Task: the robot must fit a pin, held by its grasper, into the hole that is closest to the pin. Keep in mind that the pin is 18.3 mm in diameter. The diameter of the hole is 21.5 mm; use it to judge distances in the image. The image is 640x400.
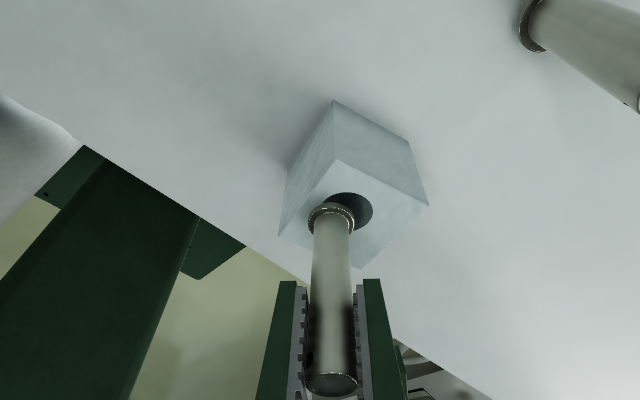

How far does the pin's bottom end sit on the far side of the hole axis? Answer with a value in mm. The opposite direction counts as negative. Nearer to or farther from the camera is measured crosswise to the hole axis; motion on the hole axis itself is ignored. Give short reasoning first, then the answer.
Leading end at (331, 219), hole at (345, 213)
Gap along the axis ≈ 1.4 mm
Pushed straight in, it lands at (331, 217)
Its miss has a component of 3.7 px to the far side
Scale that way ≈ 1.82 px/mm
Offset = 3.7 / 1.82 = 2.0 mm
Answer: 2.0

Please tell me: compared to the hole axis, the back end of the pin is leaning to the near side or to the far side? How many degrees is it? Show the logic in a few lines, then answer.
Leading end at (331, 219)
50 mm back along its center line: (331, 335)
If it were straight, that would be at (332, 340)
The difference has a component of 5.0 px to the near side
At about 1.73 px/mm, that's 5.0 / 1.73 = 2.9 mm
Its back end leans asin(2.9 / 50) = 3° that way, so its leading end points to the far side
Answer: 3 degrees to the near side

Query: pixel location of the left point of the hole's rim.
(318, 213)

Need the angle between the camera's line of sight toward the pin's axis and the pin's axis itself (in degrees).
41

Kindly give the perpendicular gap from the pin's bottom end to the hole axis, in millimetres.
6.2
